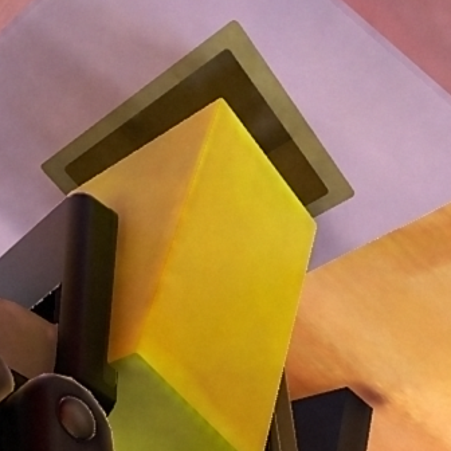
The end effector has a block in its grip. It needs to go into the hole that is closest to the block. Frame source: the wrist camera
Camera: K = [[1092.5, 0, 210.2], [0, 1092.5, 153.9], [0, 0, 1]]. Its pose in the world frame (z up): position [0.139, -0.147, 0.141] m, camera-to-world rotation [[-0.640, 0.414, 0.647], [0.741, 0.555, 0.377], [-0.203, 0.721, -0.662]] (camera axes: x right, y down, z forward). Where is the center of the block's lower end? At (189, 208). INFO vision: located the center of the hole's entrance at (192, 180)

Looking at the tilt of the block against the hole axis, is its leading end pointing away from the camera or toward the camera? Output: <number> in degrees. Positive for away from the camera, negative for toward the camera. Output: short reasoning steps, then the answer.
If it were straight, the block would be seen about 52° from end-on
It's seen about 55° from end-on
Its rear end leans 55 - 52 = 3° away from the camera, so its leading end points toward the camera
So: -3

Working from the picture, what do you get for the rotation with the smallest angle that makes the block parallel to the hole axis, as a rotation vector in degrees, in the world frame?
[0, -4, 0]

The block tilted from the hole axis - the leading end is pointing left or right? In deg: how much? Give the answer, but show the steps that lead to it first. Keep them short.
Leading end at (189, 208)
30 mm back along its center line: (131, 381)
If it were straight, that would be at (140, 377)
The difference has a component of 7.4 px left
At about 7.45 px/mm, that's 7.4 / 7.45 = 1.0 mm
Its rear end leans asin(1.0 / 30) = 2° that way, so its leading end points right
So: right, 2°

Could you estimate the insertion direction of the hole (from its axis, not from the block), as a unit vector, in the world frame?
[0.00, 0.00, -1.00]

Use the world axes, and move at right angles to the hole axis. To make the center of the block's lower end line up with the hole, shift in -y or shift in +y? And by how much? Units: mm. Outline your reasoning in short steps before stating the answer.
Move right ≈ -0.7 mm, along [-0.50, 0.87, 0.00]
Move away from the camera ≈ -0.6 mm, along [0.87, 0.50, 0.00]
y: -0.7 × 0.87 + -0.6 × 0.5 = -0.9 mm
So: -y, 0.9 mm

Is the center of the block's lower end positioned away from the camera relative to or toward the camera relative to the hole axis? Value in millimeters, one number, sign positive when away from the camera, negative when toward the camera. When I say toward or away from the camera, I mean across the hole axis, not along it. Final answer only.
+0.6

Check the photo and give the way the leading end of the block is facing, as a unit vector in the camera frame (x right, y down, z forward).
[0.25, -0.75, 0.61]

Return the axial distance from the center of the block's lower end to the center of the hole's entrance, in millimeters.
5.0 mm

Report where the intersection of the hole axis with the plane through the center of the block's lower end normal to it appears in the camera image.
(185, 204)

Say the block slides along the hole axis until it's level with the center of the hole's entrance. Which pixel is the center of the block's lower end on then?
(196, 183)
